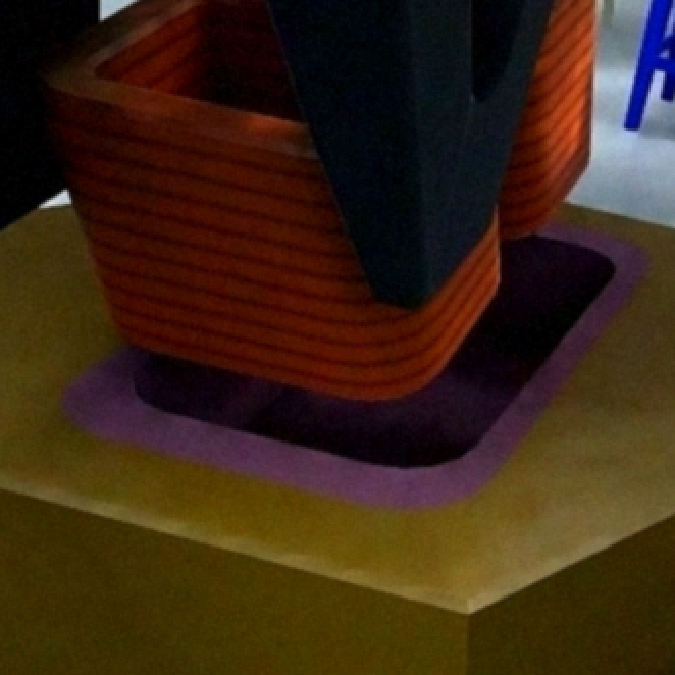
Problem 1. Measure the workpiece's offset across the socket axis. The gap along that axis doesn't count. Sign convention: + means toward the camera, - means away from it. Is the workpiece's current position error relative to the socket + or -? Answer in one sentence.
The error is -.
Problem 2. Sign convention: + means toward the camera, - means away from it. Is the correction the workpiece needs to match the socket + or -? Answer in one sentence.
The correction is +.
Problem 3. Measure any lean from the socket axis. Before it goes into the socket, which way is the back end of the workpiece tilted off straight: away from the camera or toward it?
The back end is tilted 9° toward the camera.
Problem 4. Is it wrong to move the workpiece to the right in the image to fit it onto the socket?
No
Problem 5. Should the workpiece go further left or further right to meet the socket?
right
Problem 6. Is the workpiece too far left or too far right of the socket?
left
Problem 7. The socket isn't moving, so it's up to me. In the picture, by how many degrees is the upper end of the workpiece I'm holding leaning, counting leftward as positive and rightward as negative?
4°
